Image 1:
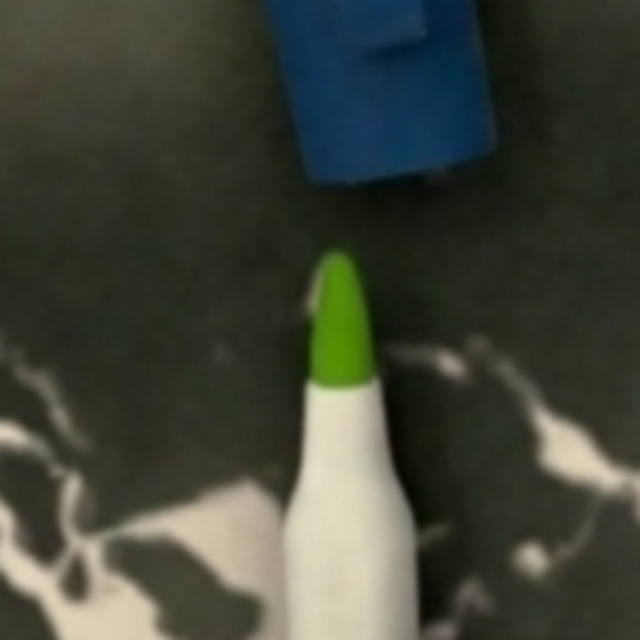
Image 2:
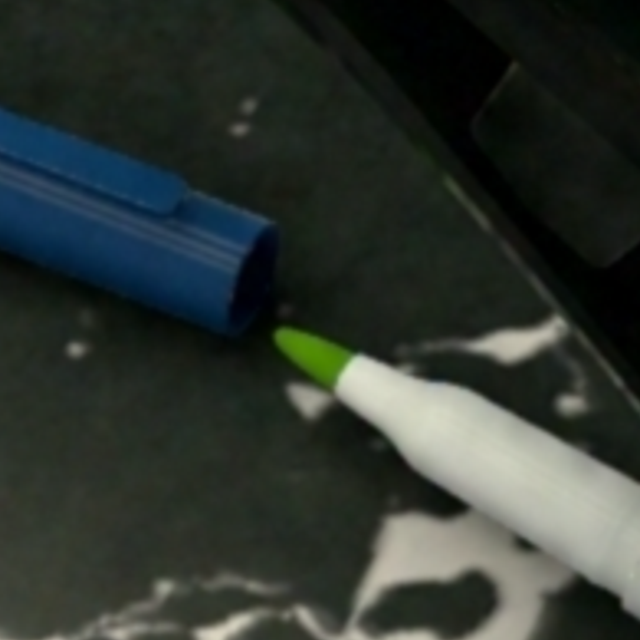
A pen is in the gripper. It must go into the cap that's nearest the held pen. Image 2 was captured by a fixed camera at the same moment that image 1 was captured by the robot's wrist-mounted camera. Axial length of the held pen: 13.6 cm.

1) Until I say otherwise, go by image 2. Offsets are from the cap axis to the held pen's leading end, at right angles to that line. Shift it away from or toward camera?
Away

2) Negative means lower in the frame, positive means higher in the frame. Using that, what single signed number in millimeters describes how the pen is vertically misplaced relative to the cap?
-3.6 mm

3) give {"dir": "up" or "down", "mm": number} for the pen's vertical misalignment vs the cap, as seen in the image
{"dir": "down", "mm": 3.6}

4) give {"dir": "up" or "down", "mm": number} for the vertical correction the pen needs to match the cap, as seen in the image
{"dir": "up", "mm": 3.6}

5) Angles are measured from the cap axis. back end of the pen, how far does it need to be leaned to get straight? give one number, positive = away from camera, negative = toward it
+5°

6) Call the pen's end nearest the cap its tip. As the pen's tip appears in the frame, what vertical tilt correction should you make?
Tip tilted down
